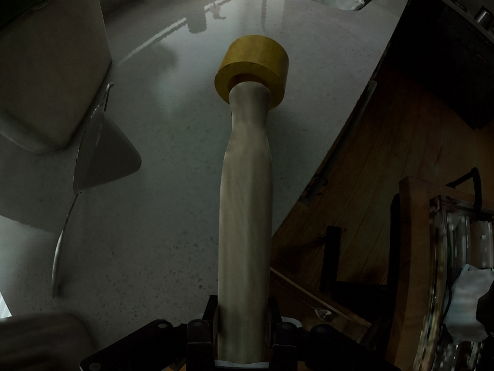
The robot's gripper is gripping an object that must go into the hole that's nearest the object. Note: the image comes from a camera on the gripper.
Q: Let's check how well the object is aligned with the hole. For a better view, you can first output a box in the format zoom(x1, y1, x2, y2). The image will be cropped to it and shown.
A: zoom(150, 60, 370, 280)
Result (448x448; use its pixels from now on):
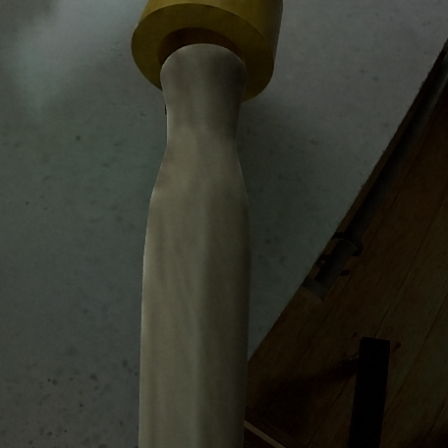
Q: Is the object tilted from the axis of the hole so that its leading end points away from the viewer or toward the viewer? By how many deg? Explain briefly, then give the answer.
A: Leading end at [204, 67]
50 mm back along its center line: [200, 165]
If it were straight, that would be at [178, 158]
The difference has a component of 3.1 px away from the viewer
At about 1.34 px/mm, that's 3.1 / 1.34 = 2.3 mm
Its back end leans asin(2.3 / 50) = 3° that way, so its leading end points toward the viewer
Final answer: toward, 3°
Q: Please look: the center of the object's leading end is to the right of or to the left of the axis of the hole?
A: right
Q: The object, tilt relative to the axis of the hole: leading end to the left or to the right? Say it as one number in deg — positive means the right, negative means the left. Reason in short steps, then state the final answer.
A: Leading end at [204, 67]
50 mm back along its center line: [200, 165]
If it were straight, that would be at [178, 158]
The difference has a component of 23.4 px to the right
At about 2.57 px/mm, that's 23.4 / 2.57 = 9.1 mm
Its back end leans asin(9.1 / 50) = 10° that way, so its leading end points to the left
Final answer: -10
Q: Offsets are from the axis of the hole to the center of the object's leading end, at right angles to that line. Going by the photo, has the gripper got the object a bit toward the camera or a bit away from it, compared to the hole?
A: A bit toward the camera, 10.6 mm.
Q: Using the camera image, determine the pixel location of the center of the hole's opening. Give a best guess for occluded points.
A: [200, 60]
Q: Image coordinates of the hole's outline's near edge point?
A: [209, 29]
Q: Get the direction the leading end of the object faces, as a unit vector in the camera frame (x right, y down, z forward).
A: [0.03, -0.96, 0.28]
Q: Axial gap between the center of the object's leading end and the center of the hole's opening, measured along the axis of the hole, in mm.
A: 13.6 mm
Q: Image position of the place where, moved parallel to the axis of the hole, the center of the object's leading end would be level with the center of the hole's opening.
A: [210, 47]
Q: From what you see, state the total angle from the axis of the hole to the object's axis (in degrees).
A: 11°
